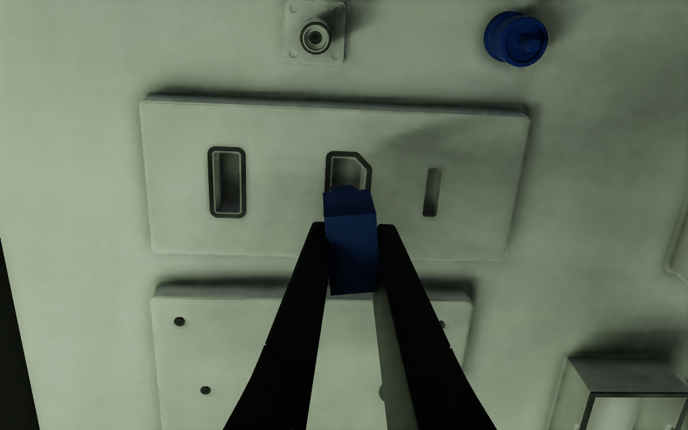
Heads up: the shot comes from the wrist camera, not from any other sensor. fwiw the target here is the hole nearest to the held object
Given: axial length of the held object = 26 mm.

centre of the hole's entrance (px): (347, 186)
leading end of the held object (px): (346, 212)
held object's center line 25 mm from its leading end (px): (352, 253)
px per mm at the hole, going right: 3.2
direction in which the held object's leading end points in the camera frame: [-0.06, -0.40, 0.92]
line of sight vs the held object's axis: 23°
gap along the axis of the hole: 19.0 mm
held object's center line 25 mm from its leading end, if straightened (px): (352, 254)
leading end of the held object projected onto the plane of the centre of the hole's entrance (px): (342, 188)

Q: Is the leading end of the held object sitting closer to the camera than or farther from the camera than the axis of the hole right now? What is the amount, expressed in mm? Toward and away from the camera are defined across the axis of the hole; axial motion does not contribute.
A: farther, 0.2 mm
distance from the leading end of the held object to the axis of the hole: 1.8 mm
